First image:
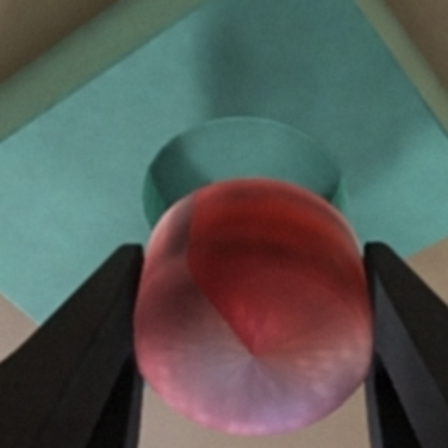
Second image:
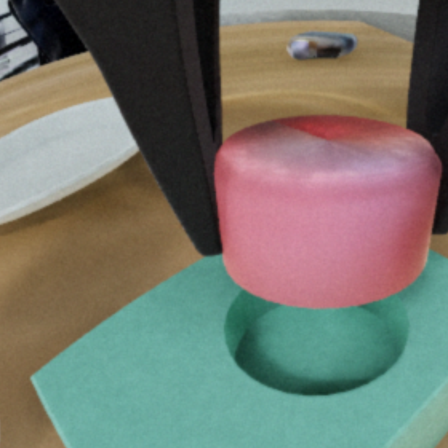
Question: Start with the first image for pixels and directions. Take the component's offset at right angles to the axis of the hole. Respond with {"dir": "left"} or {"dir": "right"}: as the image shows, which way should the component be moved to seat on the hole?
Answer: {"dir": "left"}

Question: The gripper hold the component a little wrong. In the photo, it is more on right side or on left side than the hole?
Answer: Right side

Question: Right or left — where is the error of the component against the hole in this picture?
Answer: Right

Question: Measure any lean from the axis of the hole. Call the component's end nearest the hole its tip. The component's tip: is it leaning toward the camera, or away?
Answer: away

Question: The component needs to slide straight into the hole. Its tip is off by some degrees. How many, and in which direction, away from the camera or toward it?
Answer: 4 degrees, away from the camera.

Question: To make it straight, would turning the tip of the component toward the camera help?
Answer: Yes
